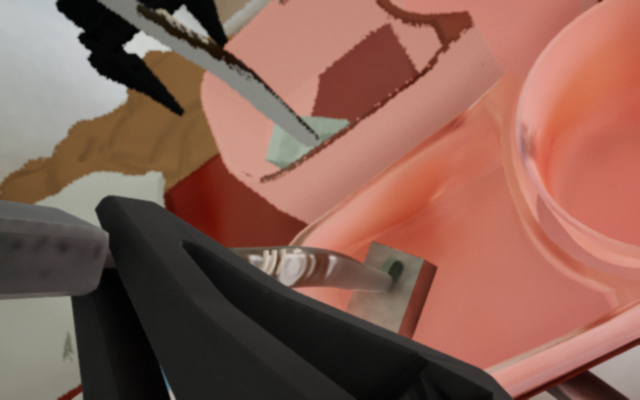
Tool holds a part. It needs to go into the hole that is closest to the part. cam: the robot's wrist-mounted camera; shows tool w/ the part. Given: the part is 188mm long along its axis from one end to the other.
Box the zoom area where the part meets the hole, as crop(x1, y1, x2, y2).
crop(340, 220, 440, 320)
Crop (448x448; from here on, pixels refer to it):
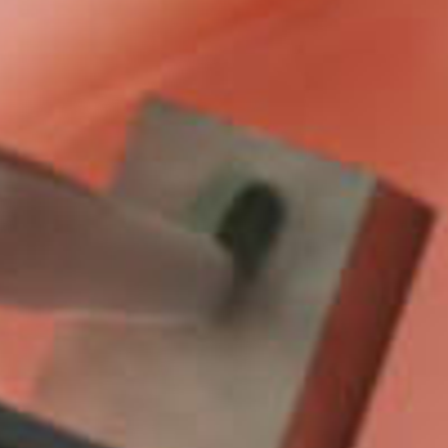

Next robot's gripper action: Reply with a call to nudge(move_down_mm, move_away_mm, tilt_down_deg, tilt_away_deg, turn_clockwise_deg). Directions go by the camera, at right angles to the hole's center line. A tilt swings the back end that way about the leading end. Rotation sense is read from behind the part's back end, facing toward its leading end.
nudge(-6.2, -1.1, -4, 3, 0)

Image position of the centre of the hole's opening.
[231, 222]

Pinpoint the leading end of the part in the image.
[196, 277]

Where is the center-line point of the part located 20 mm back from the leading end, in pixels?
[134, 273]

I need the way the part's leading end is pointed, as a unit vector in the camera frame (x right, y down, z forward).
[0.39, 0.17, 0.91]

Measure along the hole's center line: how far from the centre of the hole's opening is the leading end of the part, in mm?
1.2 mm

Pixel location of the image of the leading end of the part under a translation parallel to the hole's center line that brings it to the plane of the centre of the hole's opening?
[200, 278]
